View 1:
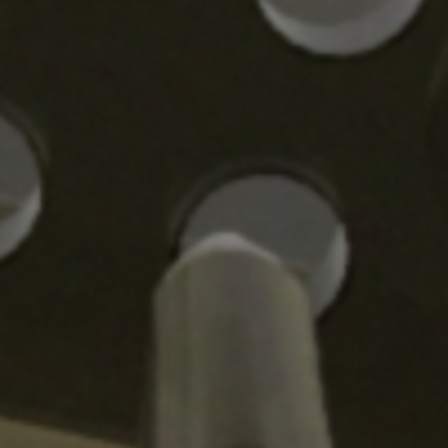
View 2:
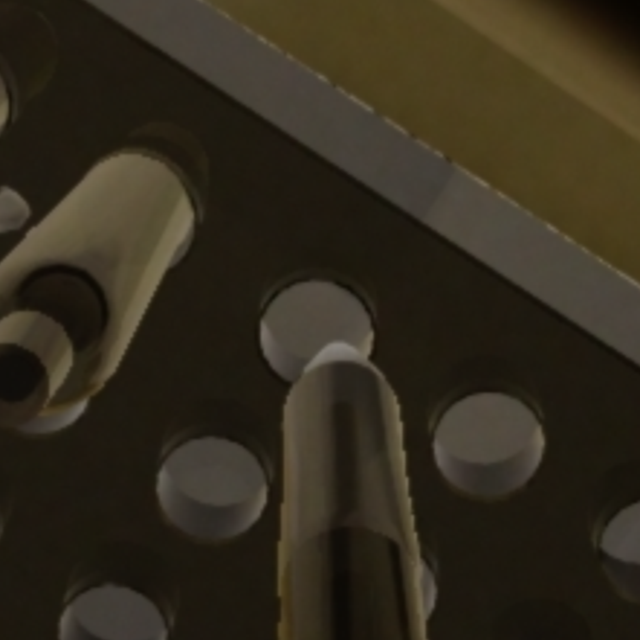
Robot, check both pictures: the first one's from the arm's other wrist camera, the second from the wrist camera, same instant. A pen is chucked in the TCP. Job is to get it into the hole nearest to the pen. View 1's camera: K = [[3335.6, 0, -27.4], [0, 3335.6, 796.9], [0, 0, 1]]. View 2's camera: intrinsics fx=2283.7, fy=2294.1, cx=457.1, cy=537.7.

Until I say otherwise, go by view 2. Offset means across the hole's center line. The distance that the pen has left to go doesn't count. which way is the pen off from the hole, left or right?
right
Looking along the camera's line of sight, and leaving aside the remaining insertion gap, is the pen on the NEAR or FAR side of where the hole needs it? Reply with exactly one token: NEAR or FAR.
FAR
